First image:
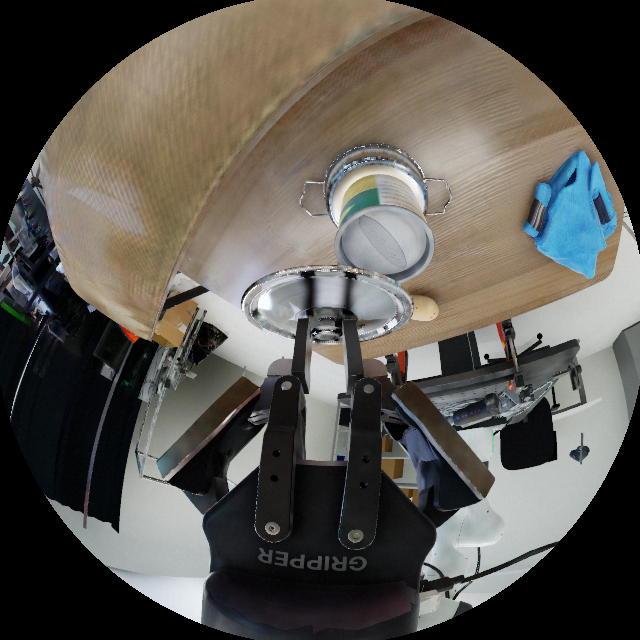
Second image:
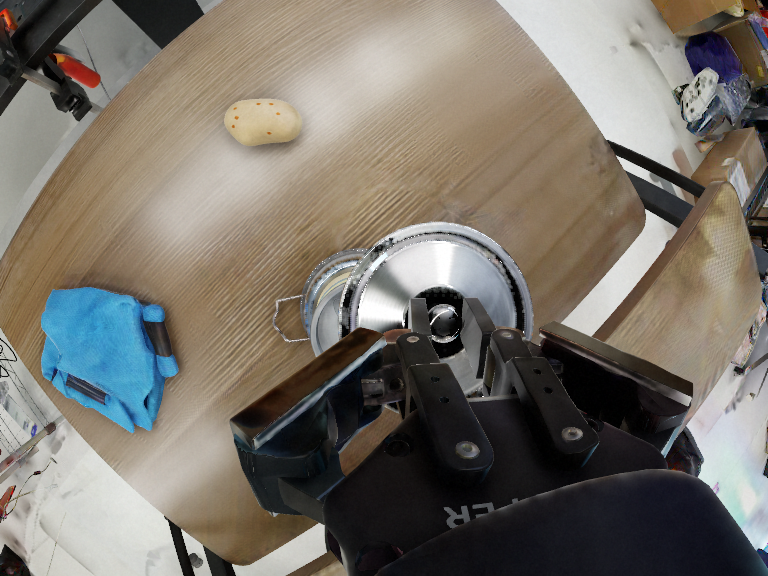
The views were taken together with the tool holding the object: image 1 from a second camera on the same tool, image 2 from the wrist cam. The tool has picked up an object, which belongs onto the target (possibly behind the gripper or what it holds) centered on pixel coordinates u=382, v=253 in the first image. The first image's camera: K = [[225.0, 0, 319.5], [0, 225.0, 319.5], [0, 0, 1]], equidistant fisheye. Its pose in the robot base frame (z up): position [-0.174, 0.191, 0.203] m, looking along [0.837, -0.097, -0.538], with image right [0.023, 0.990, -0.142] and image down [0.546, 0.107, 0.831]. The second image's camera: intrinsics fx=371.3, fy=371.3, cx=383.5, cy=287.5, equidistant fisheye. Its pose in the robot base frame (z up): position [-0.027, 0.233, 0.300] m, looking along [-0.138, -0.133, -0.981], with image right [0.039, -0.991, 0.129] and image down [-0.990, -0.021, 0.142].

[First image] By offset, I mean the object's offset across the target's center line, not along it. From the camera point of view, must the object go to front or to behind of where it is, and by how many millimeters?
To front, 13.3 mm

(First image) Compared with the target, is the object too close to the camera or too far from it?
Too far

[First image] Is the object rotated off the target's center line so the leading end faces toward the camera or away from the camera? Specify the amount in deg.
10° toward

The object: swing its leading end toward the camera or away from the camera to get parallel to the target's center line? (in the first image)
Away

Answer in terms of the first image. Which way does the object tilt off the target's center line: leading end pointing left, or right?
Left

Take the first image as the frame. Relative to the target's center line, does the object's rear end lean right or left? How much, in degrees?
5° right
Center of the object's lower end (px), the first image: (327, 313)
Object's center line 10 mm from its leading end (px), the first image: (327, 329)
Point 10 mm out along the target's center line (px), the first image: (383, 263)
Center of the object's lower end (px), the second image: (438, 321)
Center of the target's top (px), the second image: (368, 331)
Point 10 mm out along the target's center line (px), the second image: (369, 335)
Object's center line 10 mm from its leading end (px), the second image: (442, 323)
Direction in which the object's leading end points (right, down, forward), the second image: [-0.03, 0.03, 1.00]
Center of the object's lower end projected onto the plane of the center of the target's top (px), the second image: (420, 306)
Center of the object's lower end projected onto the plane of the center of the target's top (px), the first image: (334, 265)
